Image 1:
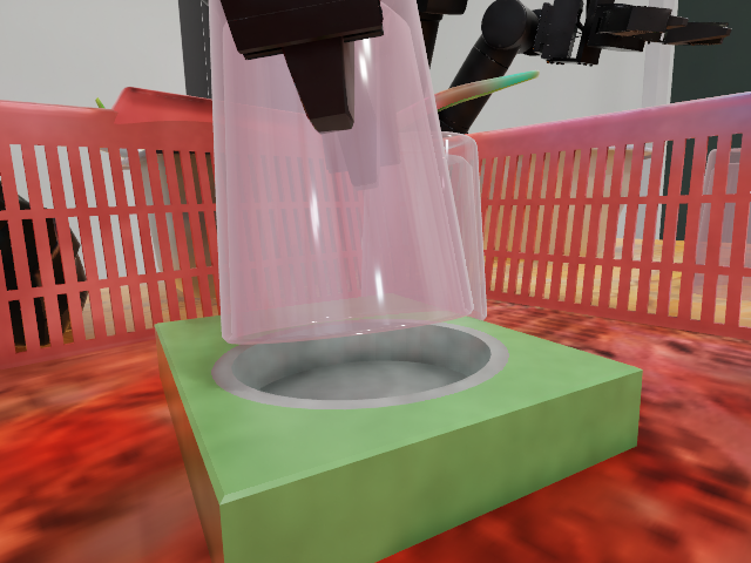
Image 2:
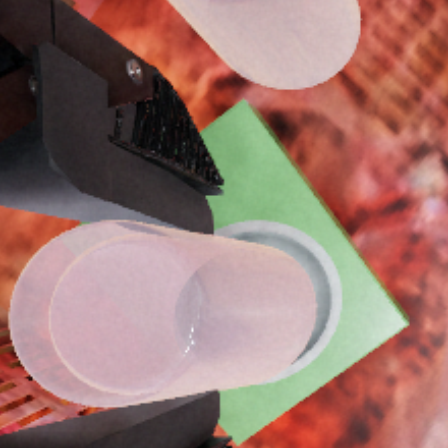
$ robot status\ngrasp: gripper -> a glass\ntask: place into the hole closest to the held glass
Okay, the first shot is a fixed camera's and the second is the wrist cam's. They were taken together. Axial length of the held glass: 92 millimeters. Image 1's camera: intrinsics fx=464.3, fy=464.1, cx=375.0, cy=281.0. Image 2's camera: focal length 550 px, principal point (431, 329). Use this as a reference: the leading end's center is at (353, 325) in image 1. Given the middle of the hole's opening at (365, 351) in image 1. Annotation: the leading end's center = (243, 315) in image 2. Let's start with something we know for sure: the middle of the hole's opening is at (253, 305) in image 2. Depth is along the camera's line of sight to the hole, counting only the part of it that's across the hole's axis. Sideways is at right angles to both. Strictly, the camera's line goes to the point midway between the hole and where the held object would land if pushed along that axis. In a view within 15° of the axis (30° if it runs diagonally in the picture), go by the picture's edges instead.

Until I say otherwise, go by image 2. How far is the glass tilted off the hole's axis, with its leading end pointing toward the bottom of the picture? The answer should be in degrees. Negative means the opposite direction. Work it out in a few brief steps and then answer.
Leading end at (243, 315)
50 mm back along its center line: (182, 316)
If it were straight, that would be at (200, 342)
The difference has a component of 31.8 px toward the top of the picture
At about 3.1 px/mm, that's 31.8 / 3.1 = 10.3 mm
Its rear end leans asin(10.3 / 50) = 12° that way, so its leading end points toward the bottom of the picture
So: +12

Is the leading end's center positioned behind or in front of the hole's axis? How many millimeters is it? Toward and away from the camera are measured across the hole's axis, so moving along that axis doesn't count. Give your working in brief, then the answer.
Image 2: leading end at (243, 315), hole at (253, 305)
Image 1: leading end at (353, 325), hole at (365, 351)
Let g be the gap along the axis, d the offset away from image 2's camera, and s the offset downward in image 2
s ≈ 1.4 mm
In image 2 it looks 5.9 mm out along the axis: 0.3 g + 0.95 d - 0.01 s = 5.9
In image 1 it looks 6.7 mm out along the axis: 0.95 g - 0.12 d - 0.29 s = 6.7
Solving: g = 7.9 mm, d = 3.7 mm
So: Behind, 3.7 mm

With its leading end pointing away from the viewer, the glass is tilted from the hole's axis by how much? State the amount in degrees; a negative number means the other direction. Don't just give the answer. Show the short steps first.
Leading end at (243, 315)
50 mm back along its center line: (182, 316)
If it were straight, that would be at (200, 342)
The difference has a component of 1.0 px away from the viewer
At about 2.94 px/mm, that's 1.0 / 2.94 = 0.3 mm
Its rear end leans asin(0.3 / 50) = 0° that way
So: 0

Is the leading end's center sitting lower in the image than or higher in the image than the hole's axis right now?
Lower
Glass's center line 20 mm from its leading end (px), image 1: (345, 250)
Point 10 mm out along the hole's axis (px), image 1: (364, 315)
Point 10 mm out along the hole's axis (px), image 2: (247, 309)
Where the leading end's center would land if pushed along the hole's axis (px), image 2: (248, 312)
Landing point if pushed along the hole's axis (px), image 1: (354, 355)

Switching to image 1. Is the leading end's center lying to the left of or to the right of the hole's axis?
Left

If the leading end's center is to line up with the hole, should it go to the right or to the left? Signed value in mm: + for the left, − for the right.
-2.9
